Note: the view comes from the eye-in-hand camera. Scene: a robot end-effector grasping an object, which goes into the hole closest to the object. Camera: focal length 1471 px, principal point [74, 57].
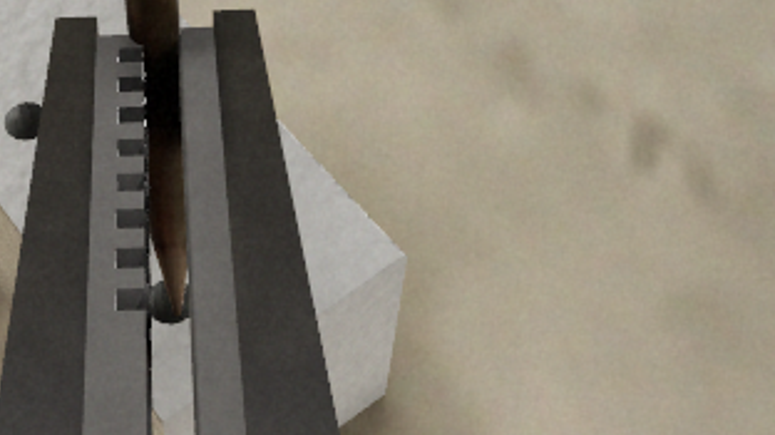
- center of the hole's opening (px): [170, 301]
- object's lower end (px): [177, 313]
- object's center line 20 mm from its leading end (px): [168, 204]
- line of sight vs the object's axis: 31 deg
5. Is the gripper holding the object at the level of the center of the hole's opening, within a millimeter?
yes
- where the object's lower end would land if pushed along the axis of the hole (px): [177, 314]
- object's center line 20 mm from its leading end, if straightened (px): [167, 220]
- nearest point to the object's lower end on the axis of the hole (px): [170, 300]
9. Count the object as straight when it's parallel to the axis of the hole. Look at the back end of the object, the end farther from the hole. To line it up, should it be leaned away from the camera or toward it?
Toward it
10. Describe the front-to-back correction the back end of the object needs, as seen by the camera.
Leaning toward the camera
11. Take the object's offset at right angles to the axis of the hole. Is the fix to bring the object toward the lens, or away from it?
Away from the lens, 2 mm.
